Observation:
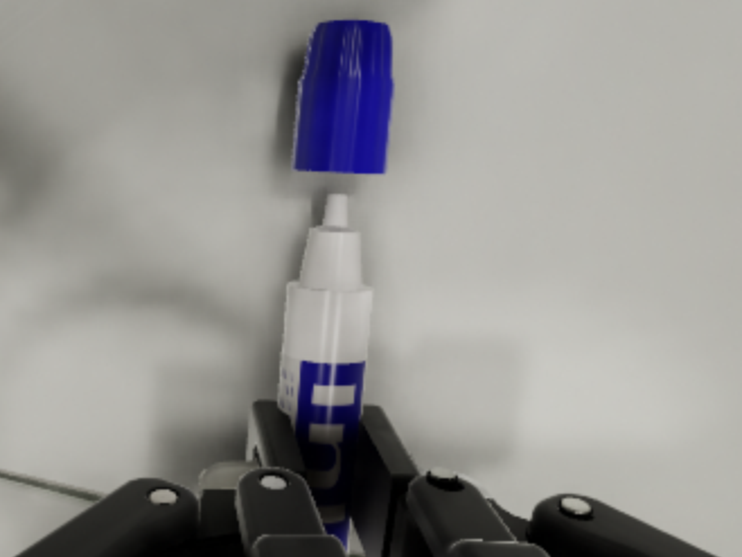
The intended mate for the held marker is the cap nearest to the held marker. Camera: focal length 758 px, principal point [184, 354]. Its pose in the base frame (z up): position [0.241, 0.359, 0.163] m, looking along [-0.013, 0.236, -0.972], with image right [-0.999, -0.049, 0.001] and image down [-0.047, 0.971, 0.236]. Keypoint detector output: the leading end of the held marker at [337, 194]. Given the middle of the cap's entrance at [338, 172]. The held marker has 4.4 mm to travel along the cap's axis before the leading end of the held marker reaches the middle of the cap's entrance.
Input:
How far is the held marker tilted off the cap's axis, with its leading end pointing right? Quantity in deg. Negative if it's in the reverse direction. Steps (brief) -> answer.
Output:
Leading end at [337, 194]
50 mm back along its center line: [317, 431]
If it were straight, that would be at [315, 430]
The difference has a component of 1.8 px right
At about 4.7 px/mm, that's 1.8 / 4.7 = 0.4 mm
Its back end leans asin(0.4 / 50) = 0° that way
=> 0
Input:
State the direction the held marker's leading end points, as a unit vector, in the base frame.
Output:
[0.00, -1.00, -0.01]
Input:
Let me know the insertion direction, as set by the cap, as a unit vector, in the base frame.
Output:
[0.00, -1.00, 0.00]
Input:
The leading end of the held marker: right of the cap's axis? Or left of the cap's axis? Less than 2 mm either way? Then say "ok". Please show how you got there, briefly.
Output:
Leading end at [337, 194], cap at [338, 172]
Gap along the axis ≈ 4.4 mm
Pushed straight in, it lands at [339, 172]
Its miss has a component of 1.6 px right
Scale that way ≈ 5.14 px/mm
Offset = 1.6 / 5.14 = 0.3 mm
=> ok
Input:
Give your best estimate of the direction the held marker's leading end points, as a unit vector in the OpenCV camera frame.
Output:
[0.04, -0.97, -0.22]
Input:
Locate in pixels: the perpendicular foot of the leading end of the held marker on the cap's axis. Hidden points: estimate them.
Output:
[336, 195]
